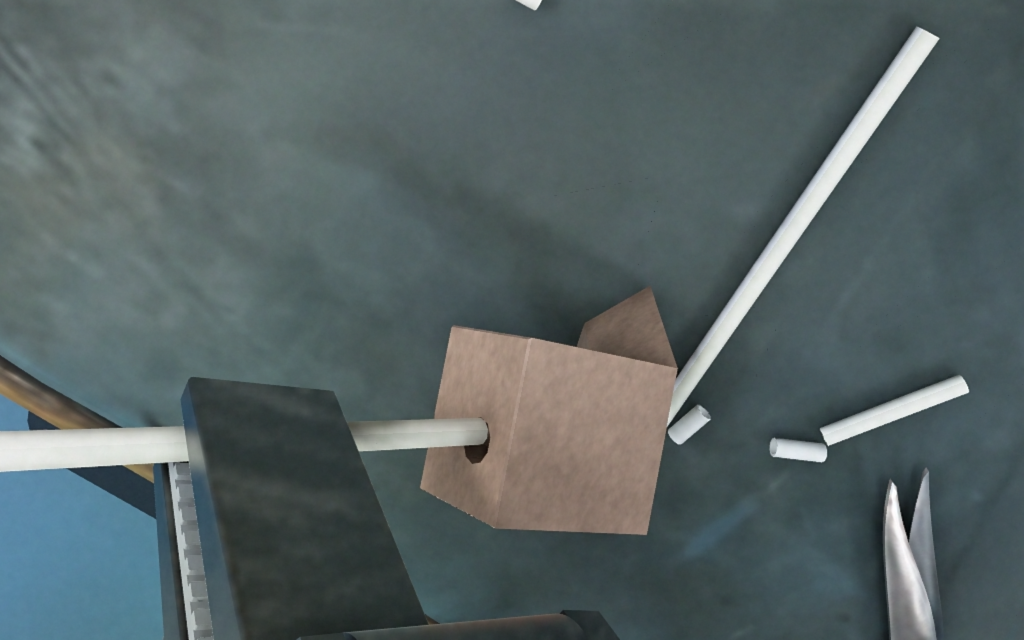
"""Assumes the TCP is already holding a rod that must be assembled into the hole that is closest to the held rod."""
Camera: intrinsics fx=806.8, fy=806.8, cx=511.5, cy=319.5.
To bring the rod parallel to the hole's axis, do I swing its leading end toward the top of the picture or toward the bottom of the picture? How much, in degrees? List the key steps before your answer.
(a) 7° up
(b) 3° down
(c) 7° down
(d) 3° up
Leading end at [479, 431]
50 mm back along its center line: [234, 441]
If it were straight, that would be at [225, 400]
The difference has a component of 39.6 px toward the bottom of the picture
At about 6.32 px/mm, that's 39.6 / 6.32 = 6.3 mm
Its back end leans asin(6.3 / 50) = 7° that way, so its leading end points toward the top of the picture
So: c
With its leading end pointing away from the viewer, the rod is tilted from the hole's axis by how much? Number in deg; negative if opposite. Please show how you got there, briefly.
If it were straight, the rod would be seen about 57° from end-on
It's seen about 50° from end-on
Its back end leans 57 - 50 = 7° toward the viewer, so its leading end points away from the viewer
So: 7
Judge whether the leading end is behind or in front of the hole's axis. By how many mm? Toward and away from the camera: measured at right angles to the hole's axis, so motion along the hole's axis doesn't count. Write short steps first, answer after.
Leading end at [479, 431], hole at [476, 440]
Gap along the axis ≈ 0.7 mm
Pushed straight in, it lands at [482, 431]
Its miss has a component of 4.3 px toward the viewer
Scale that way ≈ 2.74 px/mm
Offset = 4.3 / 2.74 = 1.6 mm
So: 1.6 mm in front
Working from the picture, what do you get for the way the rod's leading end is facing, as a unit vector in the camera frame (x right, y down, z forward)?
[0.74, 0.06, 0.67]
